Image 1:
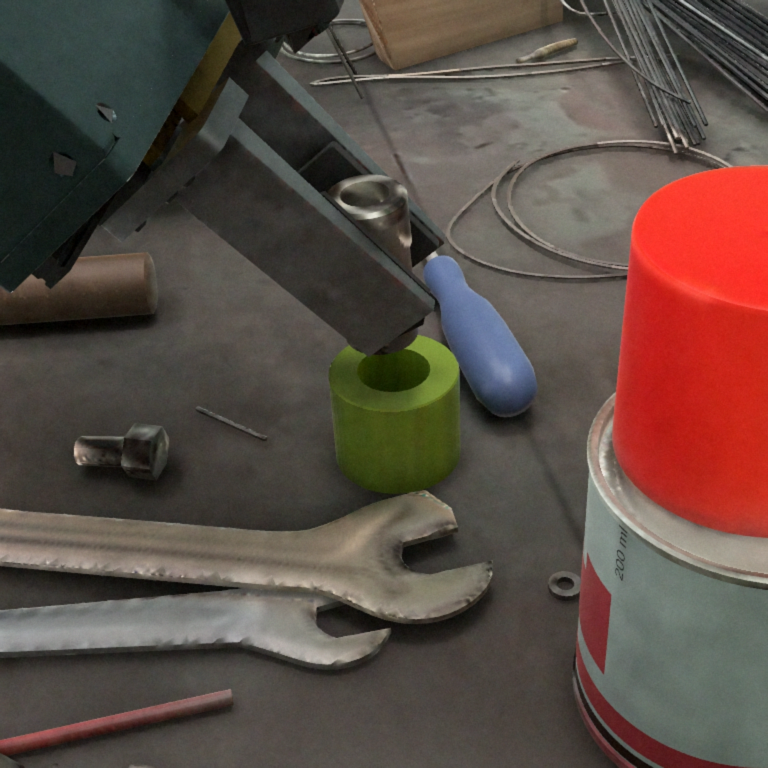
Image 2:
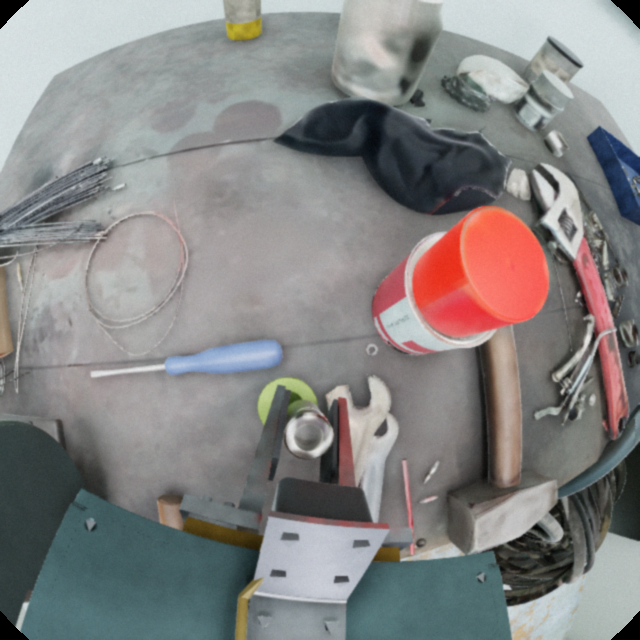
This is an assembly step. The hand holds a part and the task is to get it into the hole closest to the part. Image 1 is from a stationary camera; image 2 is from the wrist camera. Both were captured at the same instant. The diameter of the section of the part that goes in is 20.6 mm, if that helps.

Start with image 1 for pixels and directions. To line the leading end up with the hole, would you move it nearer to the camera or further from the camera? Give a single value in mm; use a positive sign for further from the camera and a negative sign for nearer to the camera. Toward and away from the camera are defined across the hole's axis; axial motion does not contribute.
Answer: 9.2

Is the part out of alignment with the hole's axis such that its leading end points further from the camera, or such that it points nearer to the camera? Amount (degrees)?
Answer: 1.9° further

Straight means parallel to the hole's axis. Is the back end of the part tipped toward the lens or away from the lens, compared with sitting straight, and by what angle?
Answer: Toward the lens, 1.9°

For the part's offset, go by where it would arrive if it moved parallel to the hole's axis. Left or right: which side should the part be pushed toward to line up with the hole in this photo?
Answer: right

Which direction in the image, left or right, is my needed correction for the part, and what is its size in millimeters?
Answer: Right, 2.7 mm

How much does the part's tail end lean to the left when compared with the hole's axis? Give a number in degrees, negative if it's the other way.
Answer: 2.5

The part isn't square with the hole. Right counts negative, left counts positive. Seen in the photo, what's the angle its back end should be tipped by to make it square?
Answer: -2.5°
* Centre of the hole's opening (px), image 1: (393,369)
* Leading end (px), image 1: (381,332)
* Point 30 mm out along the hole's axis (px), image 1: (388,283)
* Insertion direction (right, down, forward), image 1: [0.05, 0.80, 0.60]
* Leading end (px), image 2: (302,416)
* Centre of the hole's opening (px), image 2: (287,407)
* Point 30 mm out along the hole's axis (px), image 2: (286,414)
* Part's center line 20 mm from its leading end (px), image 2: (305,424)
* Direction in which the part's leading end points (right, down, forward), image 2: [-0.12, 0.12, 0.98]
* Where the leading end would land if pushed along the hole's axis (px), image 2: (301,412)
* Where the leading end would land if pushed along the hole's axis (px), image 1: (385,389)
